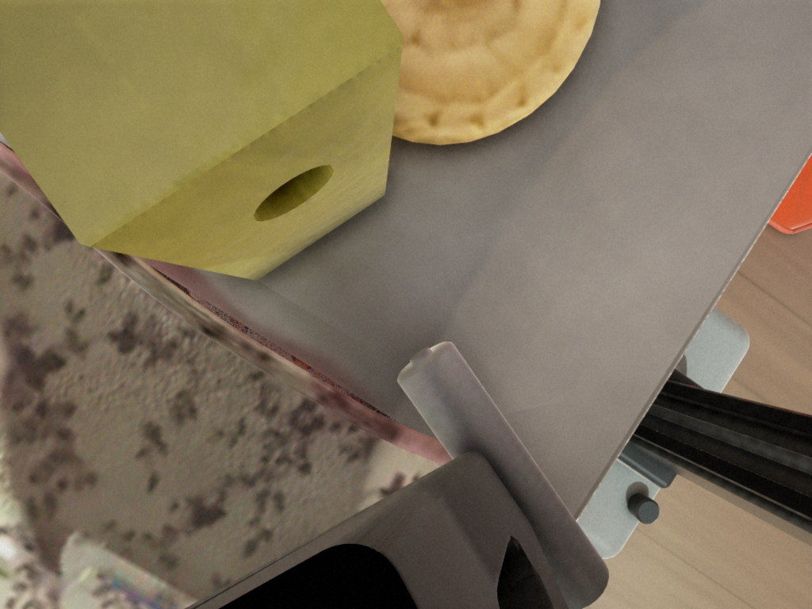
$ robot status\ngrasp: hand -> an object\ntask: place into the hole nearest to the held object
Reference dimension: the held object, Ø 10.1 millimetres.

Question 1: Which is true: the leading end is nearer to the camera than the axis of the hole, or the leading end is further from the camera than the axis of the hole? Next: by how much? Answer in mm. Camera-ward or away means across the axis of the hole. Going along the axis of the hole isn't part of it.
Nearer, 7.0 mm
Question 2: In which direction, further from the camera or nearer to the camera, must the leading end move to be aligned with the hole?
Further
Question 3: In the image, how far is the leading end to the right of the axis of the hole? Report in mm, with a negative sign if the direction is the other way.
1.9
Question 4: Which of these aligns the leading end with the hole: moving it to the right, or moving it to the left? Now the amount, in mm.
Left, 1.9 mm
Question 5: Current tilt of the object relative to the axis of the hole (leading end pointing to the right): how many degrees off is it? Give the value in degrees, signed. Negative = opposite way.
-1
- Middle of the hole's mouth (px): (294, 194)
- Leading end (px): (419, 353)
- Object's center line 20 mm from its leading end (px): (493, 459)
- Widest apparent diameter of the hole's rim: 95 px
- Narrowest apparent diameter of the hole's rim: 27 px
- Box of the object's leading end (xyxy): [391, 333, 447, 374]
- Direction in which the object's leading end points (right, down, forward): [-0.57, -0.82, -0.07]
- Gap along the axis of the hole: 32.0 mm
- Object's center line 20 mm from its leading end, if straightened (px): (492, 461)
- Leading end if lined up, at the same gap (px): (405, 355)
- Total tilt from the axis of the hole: 1 degree
